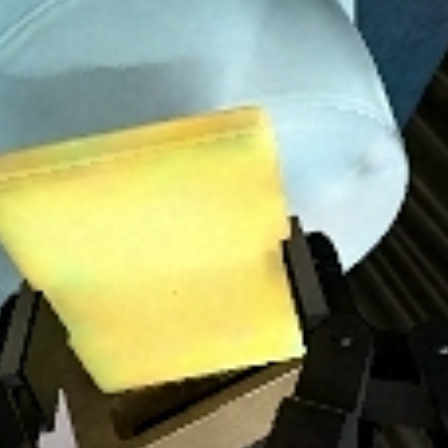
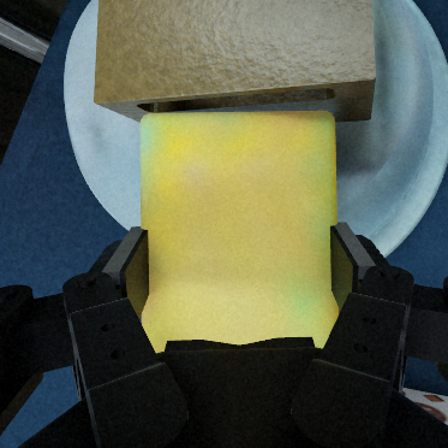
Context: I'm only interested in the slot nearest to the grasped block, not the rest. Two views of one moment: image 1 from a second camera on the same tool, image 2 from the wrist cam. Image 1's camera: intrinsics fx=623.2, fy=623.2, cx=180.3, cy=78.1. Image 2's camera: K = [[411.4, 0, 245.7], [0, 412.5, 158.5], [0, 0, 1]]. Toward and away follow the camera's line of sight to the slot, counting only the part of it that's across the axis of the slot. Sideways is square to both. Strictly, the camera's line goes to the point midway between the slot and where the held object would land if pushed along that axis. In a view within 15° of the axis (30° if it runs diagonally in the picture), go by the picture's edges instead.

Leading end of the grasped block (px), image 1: (203, 360)
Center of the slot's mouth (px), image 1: (212, 372)
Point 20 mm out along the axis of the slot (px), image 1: (202, 351)
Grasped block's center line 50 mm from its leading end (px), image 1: (170, 276)
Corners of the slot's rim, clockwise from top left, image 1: (106, 403), (298, 306), (318, 341), (118, 445)
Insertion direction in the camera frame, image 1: [0.19, 0.67, 0.72]
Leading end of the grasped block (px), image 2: (238, 112)
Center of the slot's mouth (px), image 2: (232, 101)
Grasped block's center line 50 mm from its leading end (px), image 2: (239, 248)
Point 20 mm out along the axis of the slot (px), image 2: (232, 156)
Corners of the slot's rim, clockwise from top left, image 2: (132, 104), (333, 87), (335, 98), (150, 113)
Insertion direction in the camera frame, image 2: [-0.01, -0.99, 0.14]
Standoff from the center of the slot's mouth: 3 mm
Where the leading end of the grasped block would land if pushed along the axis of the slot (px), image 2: (238, 104)
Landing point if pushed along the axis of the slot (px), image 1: (204, 363)
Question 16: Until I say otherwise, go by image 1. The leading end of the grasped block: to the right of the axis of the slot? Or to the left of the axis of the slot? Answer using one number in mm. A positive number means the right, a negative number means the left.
-1
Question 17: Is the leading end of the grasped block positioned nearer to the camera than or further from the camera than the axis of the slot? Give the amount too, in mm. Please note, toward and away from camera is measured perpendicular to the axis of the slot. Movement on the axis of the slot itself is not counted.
Further, 4 mm
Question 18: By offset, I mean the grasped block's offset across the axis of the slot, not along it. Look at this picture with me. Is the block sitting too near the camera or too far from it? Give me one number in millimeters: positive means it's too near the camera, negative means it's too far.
-4 mm
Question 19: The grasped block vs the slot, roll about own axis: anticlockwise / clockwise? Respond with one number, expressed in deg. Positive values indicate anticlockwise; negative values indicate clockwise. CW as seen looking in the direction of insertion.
-15.9
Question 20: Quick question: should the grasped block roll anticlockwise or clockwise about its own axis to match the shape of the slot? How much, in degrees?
Anticlockwise, 15.9°
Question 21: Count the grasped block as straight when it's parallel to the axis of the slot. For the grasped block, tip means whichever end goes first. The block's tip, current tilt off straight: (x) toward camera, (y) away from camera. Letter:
x
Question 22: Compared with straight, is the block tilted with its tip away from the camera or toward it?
It's tilted with its tip toward the camera.
